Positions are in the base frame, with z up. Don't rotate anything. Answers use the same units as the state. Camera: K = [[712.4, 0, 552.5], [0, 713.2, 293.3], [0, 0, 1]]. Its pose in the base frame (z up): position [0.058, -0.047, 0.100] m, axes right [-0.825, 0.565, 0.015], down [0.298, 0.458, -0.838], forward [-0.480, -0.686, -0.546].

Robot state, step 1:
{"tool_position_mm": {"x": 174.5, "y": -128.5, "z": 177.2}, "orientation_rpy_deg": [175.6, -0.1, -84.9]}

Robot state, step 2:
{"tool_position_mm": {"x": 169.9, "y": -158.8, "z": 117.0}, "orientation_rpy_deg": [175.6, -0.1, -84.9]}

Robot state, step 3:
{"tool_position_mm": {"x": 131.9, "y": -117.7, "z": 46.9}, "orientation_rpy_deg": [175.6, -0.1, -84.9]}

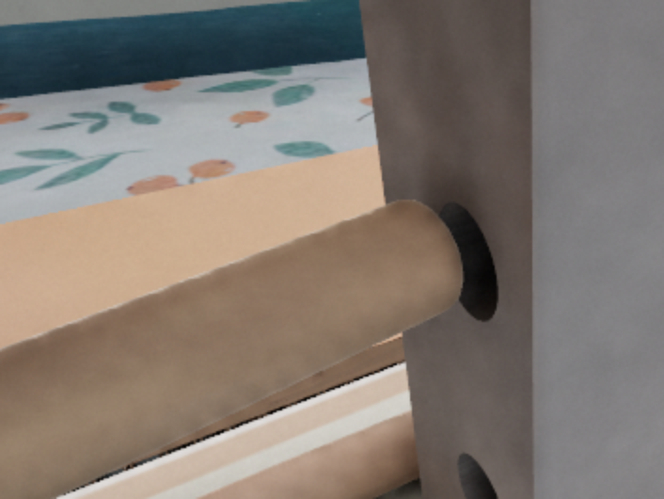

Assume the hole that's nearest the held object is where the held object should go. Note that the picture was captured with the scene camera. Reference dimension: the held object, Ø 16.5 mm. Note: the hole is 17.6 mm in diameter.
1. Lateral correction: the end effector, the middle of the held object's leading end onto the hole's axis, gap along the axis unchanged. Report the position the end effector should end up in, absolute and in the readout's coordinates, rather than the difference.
{"x": 131.9, "y": -115.2, "z": 44.8}
